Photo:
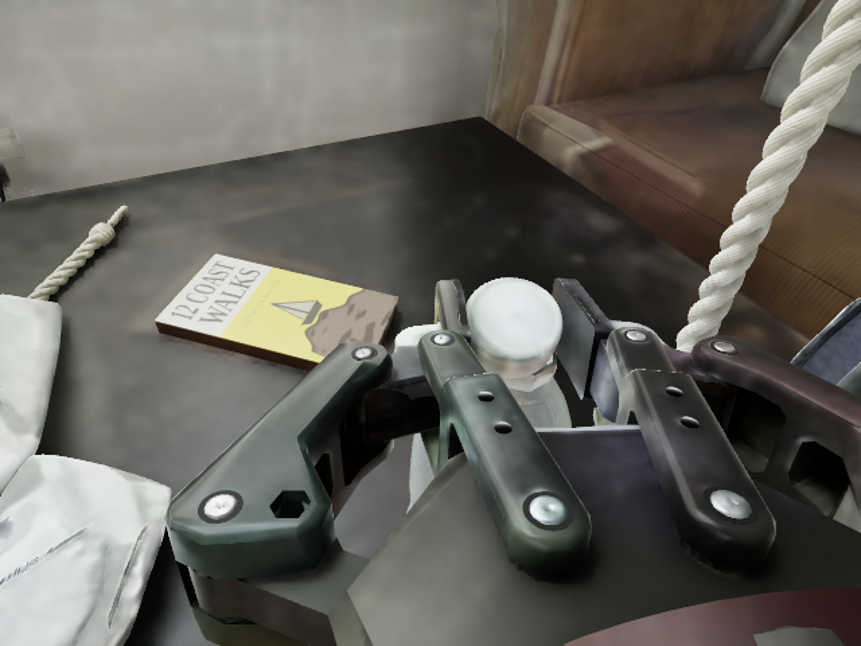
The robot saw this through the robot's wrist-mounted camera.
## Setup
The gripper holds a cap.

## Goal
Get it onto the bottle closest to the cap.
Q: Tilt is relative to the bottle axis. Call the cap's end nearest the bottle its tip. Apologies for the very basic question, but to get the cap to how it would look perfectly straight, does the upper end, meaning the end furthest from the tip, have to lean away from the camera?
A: Yes
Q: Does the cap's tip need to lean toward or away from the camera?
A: It needs to lean toward the camera.
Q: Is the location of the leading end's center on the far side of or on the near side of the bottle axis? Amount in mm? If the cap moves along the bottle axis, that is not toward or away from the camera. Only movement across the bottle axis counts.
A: near side, 2.1 mm
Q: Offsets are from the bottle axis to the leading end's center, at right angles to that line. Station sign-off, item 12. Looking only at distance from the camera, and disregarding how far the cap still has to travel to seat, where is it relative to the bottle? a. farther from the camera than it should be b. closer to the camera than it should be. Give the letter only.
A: b
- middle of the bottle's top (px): [522, 346]
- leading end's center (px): [508, 335]
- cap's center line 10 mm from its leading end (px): [512, 319]
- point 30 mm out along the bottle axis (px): [544, 273]
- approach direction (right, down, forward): [-0.09, 0.71, 0.70]
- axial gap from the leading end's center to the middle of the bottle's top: 4.6 mm
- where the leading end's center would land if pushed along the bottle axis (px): [505, 345]
